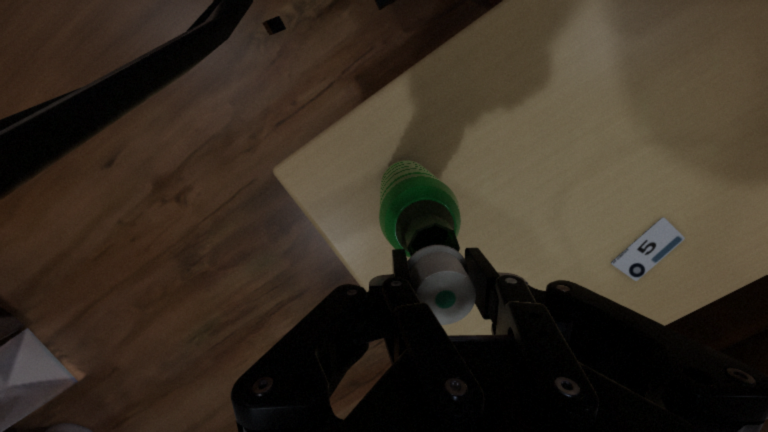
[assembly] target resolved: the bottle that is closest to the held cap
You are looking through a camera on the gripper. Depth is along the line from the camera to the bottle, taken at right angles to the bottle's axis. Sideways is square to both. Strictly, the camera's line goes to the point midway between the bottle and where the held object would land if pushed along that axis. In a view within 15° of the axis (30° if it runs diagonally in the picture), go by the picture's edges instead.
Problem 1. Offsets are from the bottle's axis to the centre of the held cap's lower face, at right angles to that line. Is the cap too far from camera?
Yes

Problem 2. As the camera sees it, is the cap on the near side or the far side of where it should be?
the far side

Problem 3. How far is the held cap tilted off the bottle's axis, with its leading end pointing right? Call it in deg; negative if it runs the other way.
-1

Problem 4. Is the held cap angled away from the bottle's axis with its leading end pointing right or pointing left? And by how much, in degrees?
left, 1°

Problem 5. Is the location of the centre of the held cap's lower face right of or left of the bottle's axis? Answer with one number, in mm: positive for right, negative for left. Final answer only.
-4.9

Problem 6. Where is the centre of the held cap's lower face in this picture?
(435, 274)

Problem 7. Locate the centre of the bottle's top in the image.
(433, 248)

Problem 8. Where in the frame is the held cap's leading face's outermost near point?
(423, 246)

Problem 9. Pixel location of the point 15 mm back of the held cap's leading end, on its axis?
(441, 289)

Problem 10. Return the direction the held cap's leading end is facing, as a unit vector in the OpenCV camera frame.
[-0.05, -0.32, 0.95]

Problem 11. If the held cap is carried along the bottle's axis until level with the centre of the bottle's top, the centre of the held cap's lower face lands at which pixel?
(433, 269)
